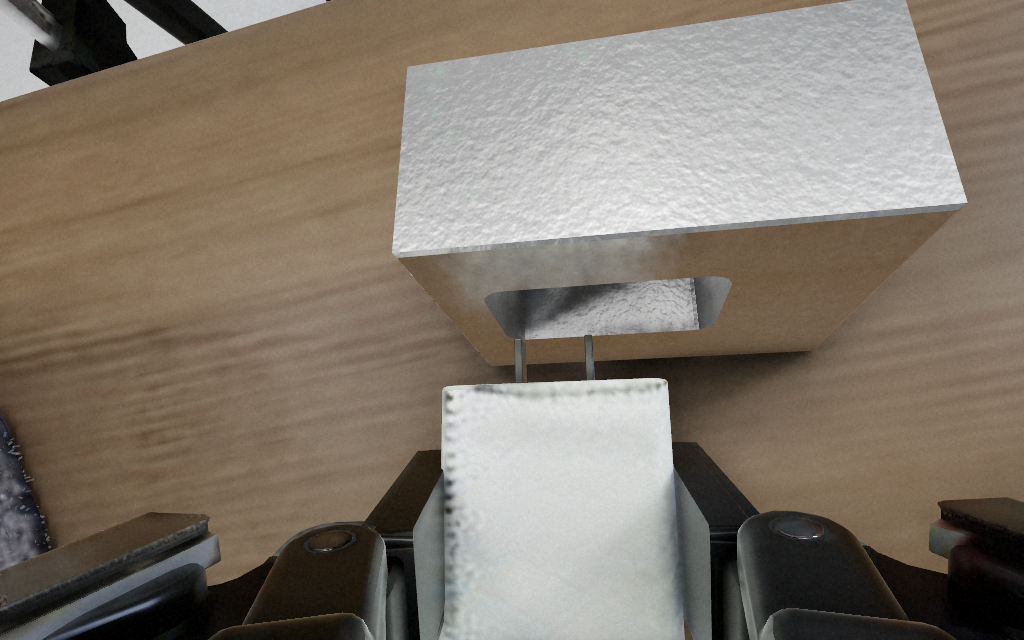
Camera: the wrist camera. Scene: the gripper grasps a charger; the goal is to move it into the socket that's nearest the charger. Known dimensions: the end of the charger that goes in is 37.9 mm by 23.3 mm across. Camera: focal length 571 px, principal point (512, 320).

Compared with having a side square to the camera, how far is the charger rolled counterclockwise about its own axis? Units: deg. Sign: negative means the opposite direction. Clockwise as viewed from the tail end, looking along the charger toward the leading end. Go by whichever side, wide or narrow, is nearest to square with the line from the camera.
+5

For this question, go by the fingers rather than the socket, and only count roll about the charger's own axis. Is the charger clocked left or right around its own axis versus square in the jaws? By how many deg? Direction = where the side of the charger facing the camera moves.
Left, 6°

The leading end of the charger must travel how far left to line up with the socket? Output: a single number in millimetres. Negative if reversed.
-10

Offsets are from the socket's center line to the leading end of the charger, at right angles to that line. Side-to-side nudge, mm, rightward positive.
10 mm

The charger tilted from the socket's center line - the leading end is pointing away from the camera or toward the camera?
Toward

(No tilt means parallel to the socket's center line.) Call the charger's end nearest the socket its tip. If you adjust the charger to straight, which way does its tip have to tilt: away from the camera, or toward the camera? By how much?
Away from the camera, 8 degrees

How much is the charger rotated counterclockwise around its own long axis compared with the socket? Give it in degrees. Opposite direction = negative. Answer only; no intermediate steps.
-1

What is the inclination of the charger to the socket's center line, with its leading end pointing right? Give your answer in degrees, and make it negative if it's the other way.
0
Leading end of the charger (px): (554, 338)
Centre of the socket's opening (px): (605, 312)
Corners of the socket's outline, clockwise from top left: (478, 293), (736, 274), (713, 329), (509, 340)
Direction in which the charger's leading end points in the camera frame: [-0.02, -0.98, 0.21]
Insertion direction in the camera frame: [0.00, -0.94, 0.34]
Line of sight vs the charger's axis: 80°
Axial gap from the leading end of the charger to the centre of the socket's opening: 5 mm
